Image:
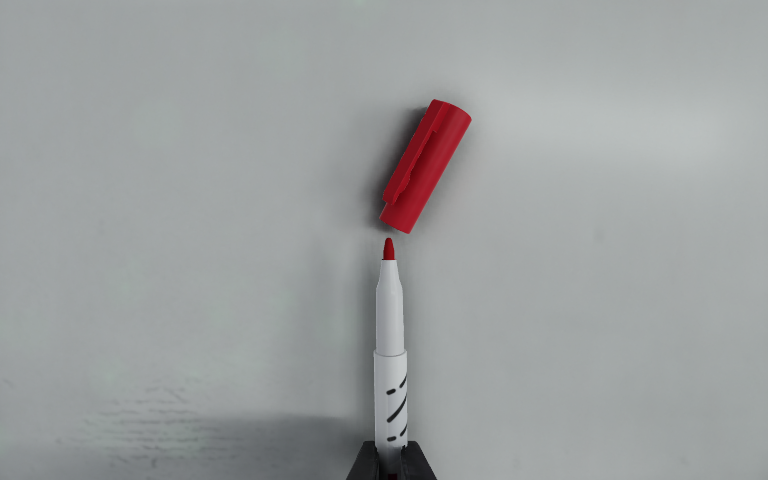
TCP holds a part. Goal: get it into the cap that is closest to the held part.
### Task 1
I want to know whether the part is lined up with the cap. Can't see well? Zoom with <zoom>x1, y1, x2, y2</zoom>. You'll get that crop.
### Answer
<zoom>300, 190, 460, 350</zoom>
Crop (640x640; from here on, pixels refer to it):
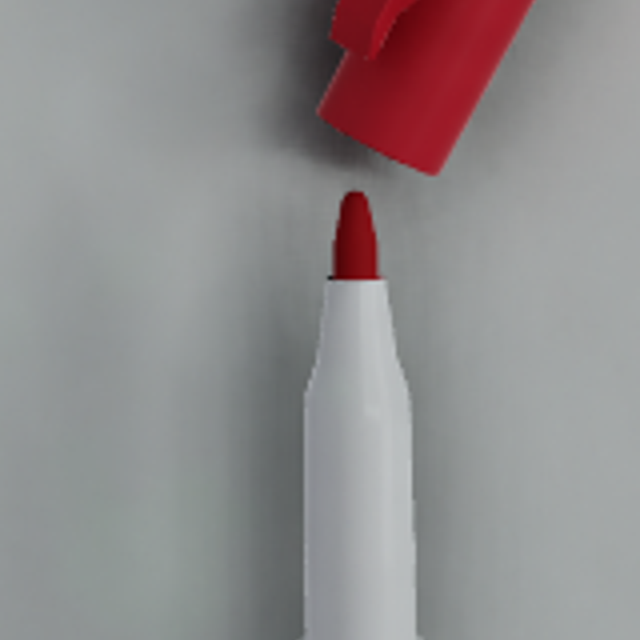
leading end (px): (354, 189)
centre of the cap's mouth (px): (376, 145)
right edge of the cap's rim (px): (430, 173)
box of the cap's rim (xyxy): [323, 117, 429, 173]
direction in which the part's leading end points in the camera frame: [-0.01, -0.99, -0.10]
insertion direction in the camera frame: [0.46, -0.88, -0.12]
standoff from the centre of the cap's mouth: 3.2 mm
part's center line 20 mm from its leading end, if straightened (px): (234, 420)
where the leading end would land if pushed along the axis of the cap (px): (374, 151)
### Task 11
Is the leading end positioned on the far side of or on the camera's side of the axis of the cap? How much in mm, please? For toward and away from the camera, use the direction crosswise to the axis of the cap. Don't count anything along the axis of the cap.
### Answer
Hard to tell from this view: probably between 17.0 mm to the camera's side and 0.0 mm. I'd look again from closer, or from another side.
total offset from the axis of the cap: 6.5 mm
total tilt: 28°
